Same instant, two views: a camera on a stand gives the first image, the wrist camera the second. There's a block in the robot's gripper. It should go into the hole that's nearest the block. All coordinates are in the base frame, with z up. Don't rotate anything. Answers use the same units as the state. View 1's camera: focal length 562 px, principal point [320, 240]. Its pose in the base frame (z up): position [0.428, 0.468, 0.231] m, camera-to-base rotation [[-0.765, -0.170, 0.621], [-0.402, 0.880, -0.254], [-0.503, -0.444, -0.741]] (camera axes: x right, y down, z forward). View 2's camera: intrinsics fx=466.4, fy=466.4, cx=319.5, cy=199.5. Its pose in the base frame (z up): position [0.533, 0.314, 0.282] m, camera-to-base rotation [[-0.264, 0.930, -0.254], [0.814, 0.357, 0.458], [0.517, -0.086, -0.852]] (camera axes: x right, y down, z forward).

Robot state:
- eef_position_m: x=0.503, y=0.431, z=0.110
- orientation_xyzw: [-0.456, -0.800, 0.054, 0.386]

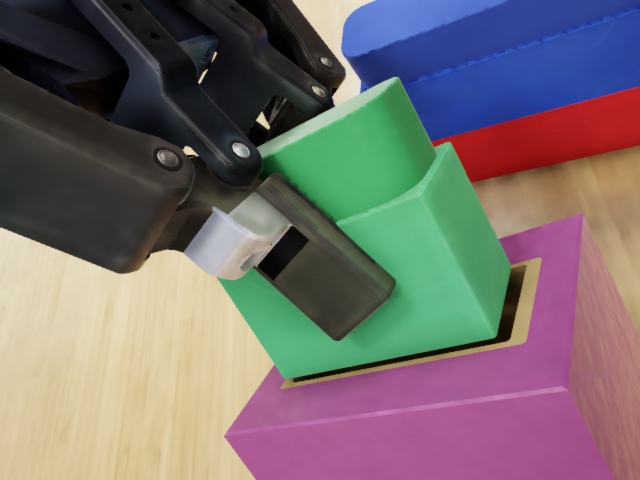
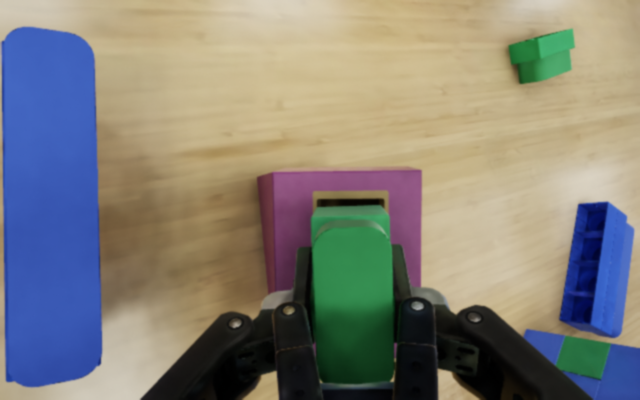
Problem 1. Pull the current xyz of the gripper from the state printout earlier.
x=0.503, y=0.431, z=0.110
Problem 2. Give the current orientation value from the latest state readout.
[-0.456, -0.800, 0.054, 0.386]
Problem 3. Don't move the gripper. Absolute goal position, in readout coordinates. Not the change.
x=0.503, y=0.431, z=0.110
